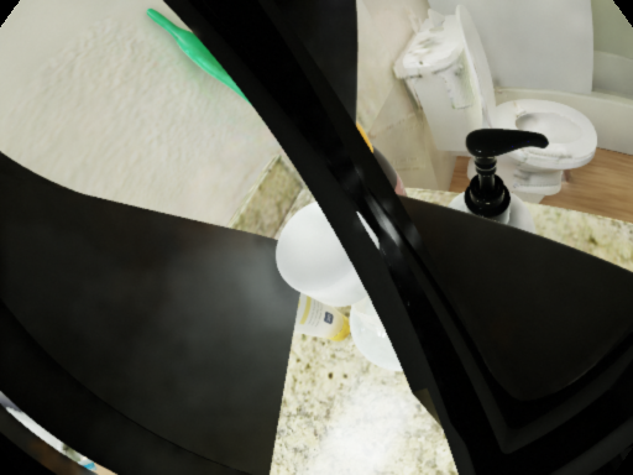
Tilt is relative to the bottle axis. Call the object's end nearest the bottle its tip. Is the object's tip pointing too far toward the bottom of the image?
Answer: No
